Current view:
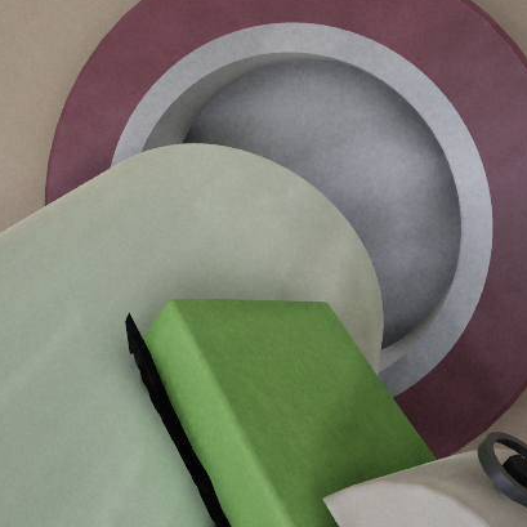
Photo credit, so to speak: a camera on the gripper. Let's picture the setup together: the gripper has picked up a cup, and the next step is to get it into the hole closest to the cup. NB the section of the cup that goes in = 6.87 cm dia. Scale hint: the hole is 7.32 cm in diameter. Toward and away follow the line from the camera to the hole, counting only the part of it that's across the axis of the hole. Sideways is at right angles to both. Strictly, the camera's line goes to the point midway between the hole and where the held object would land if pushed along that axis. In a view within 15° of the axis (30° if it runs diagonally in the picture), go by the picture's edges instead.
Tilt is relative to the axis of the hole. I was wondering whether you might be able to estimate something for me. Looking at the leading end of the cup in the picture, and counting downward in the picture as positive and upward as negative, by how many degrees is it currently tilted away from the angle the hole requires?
-14°
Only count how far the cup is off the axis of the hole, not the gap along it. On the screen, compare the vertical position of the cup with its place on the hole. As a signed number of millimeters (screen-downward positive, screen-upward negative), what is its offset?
+6.2 mm
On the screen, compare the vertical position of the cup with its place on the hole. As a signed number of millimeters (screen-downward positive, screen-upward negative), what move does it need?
-6.2 mm
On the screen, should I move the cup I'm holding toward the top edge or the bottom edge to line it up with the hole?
top
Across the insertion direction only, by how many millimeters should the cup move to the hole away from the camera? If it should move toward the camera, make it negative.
-13.8 mm
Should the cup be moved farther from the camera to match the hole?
No
